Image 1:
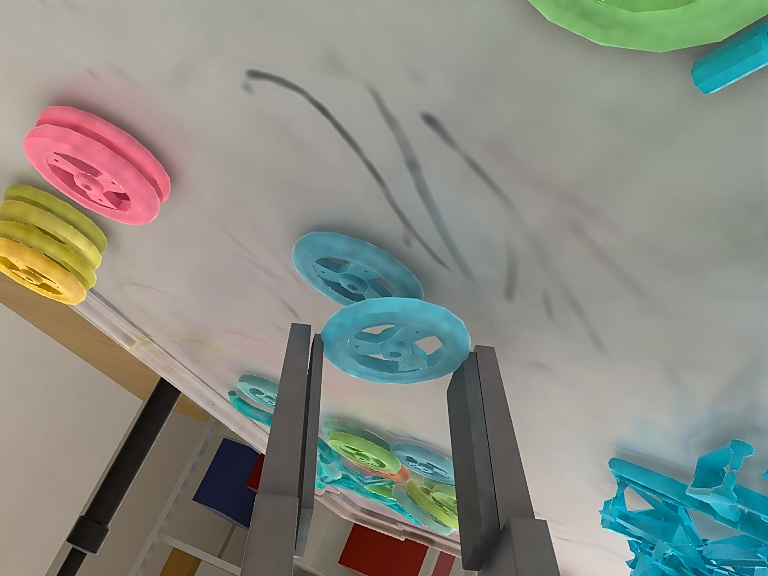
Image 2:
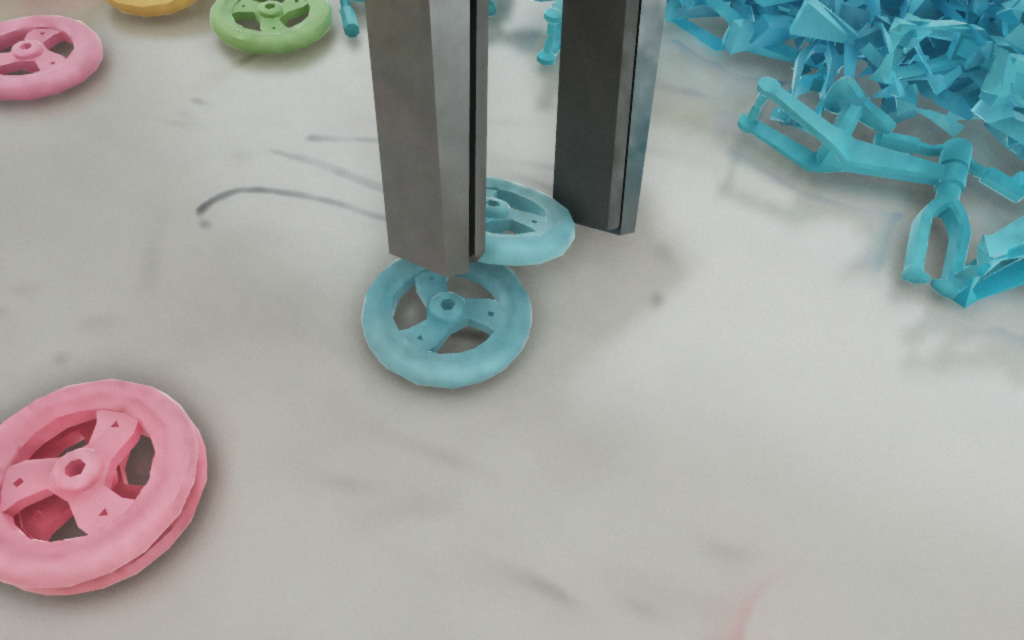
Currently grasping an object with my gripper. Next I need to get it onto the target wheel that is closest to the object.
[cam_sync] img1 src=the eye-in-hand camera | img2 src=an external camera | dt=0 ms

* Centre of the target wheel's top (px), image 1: x=352, y=287
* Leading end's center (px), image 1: x=395, y=333
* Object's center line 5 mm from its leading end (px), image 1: x=395, y=354
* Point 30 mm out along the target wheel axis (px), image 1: x=292, y=411
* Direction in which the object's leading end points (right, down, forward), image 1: [0.04, -0.83, 0.56]
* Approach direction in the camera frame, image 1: [0.38, -0.84, 0.39]
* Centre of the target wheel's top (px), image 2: x=447, y=304
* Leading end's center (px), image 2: x=488, y=228
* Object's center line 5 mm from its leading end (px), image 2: x=493, y=203
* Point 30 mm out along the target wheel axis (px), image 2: x=443, y=176
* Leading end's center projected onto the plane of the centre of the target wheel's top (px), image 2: x=487, y=256
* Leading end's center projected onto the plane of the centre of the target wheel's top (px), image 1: x=409, y=302
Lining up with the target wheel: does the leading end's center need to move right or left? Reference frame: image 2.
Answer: Left
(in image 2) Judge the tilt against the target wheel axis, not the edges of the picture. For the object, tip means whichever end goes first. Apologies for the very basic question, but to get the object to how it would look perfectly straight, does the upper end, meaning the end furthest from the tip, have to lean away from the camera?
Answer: No
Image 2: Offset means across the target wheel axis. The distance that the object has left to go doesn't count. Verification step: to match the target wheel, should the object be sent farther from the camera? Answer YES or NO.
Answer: NO
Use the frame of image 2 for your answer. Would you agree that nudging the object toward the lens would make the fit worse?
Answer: No
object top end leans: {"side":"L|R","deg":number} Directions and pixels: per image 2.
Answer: {"side":"R","deg":8}
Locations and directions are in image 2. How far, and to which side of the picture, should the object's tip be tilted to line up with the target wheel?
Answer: 8° to the right
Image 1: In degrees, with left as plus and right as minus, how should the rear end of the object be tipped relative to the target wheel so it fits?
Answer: +18°
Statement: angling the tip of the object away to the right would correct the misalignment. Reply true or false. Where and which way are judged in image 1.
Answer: true
